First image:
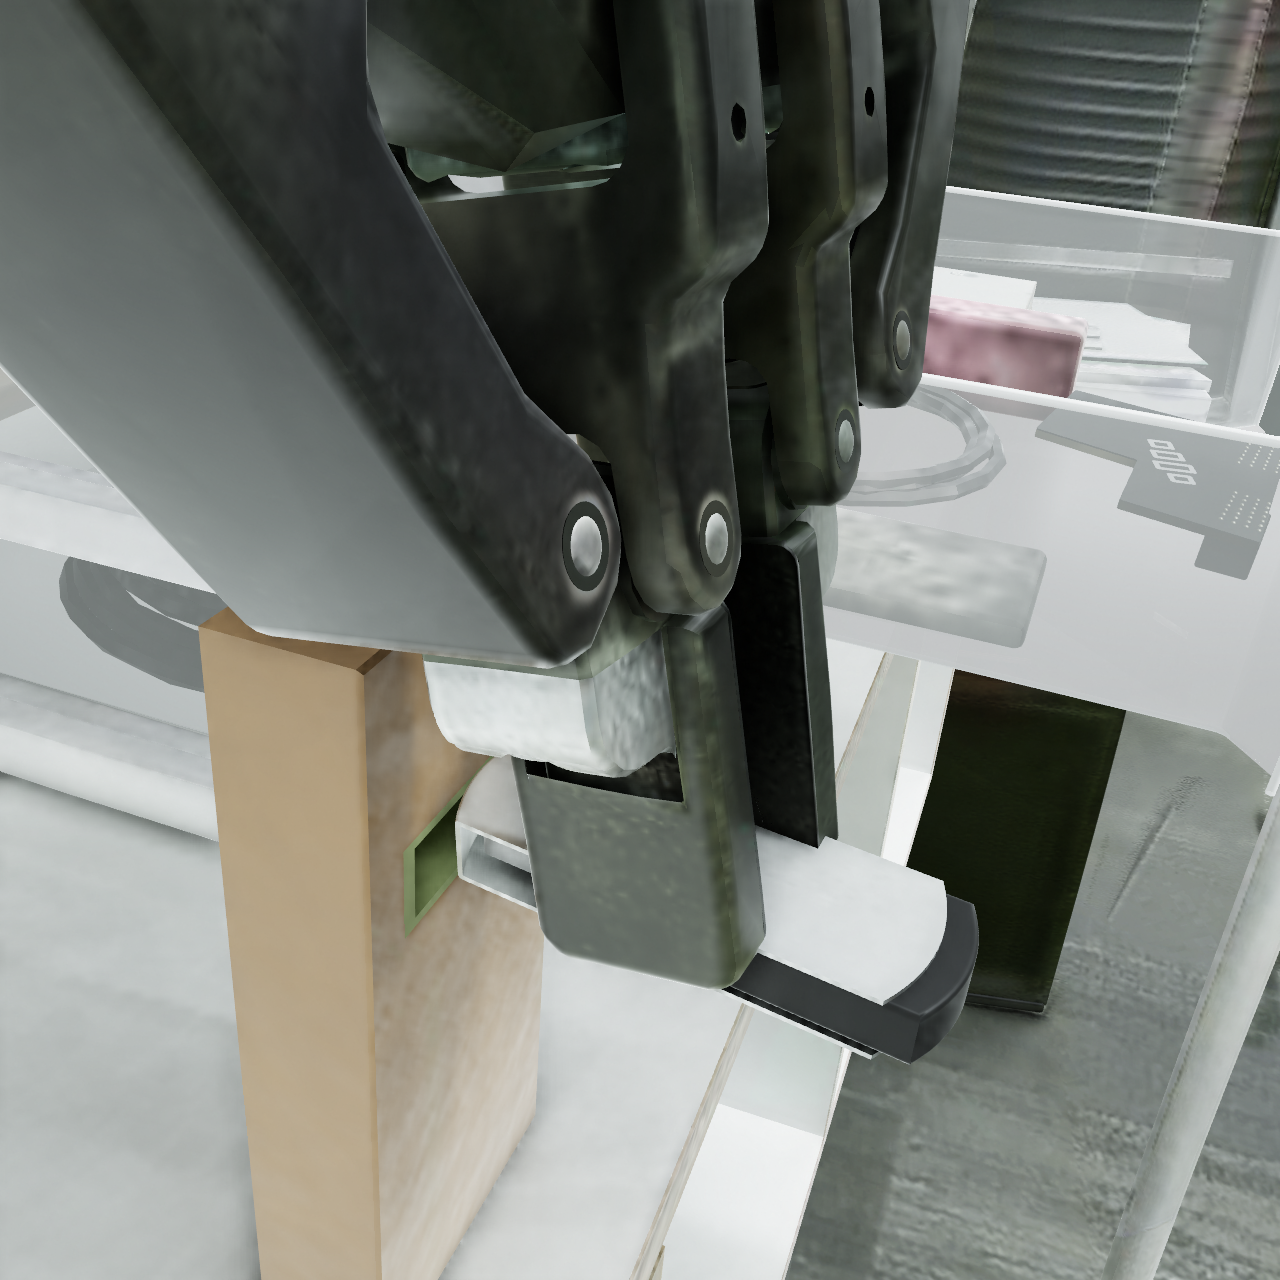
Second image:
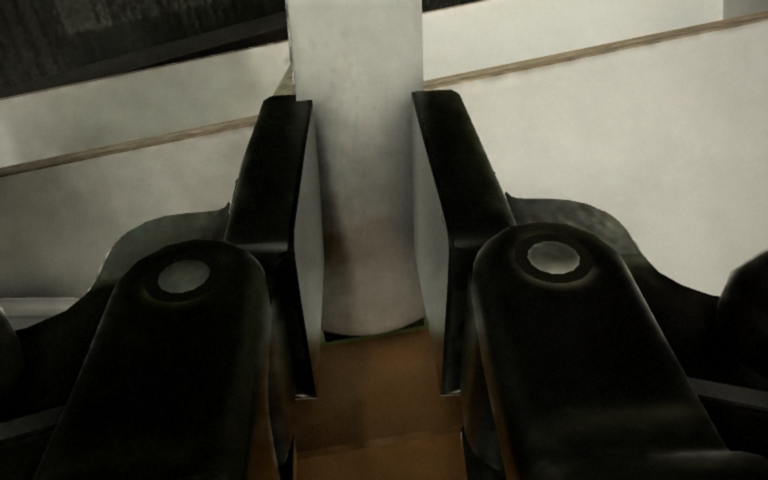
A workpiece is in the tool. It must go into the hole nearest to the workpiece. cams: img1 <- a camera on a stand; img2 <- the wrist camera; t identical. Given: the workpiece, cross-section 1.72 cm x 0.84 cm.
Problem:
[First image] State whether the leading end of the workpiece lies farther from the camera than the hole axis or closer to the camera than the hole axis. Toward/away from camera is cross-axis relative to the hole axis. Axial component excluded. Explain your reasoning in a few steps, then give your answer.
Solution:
The first image: leading end at (472,790), hole at (455,837)
The second image: leading end at (371,330), hole at (371,320)
Let g be the gap along the axis, d the offset away from the first image's camera, and s the offset downward in the first image
s ≈ -5.5 mm
In the first image it looks 0.3 mm out along the axis: 0.93 g + 0.37 d + 0.01 s = 0.3
In the second image it looks -0.3 mm across the axis (right is positive): -0.74 d + 0.68 s = -0.3
Solving: g = 2.2 mm, d = -4.6 mm
Final answer: Closer

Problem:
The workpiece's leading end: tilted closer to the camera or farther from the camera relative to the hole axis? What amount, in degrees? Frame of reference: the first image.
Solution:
4° farther

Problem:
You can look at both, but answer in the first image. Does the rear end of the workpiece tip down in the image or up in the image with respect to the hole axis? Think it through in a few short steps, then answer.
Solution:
Leading end at (472,790)
50 mm back along its center line: (905,968)
If it were straight, that would be at (922,924)
The difference has a component of 47.7 px down in the image
At about 10.34 px/mm, that's 47.7 / 10.34 = 4.6 mm
Its rear end leans asin(4.6 / 50) = 5° that way, so its leading end points up in the image
Final answer: Down

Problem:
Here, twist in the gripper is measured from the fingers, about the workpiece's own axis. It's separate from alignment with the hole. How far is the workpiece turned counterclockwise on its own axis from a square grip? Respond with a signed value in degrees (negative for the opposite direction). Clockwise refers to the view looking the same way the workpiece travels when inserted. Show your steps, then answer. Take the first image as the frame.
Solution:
Across its leading end, its midline runs from (454,809) to (491,771)
Square in the fingers, that would run from (454,806) to (491,775)
So it's rolled about 8° counterclockwise
Final answer: +8

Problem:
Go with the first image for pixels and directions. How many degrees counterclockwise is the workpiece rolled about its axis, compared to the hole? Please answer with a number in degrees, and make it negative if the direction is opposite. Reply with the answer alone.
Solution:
+7

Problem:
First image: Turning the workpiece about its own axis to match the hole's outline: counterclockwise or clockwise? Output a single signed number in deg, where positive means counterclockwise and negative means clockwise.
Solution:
-7

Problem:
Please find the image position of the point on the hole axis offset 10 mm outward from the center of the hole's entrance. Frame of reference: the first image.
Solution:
(535,862)

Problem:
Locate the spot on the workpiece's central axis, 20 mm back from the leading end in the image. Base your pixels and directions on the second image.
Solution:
(364,212)

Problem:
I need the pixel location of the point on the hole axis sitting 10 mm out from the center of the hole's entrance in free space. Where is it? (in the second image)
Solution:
(361,268)

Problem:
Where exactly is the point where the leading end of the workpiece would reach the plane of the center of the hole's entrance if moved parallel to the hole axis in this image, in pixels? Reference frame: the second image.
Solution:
(373,342)

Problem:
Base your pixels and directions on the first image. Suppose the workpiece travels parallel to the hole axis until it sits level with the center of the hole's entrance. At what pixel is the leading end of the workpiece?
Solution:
(455,785)
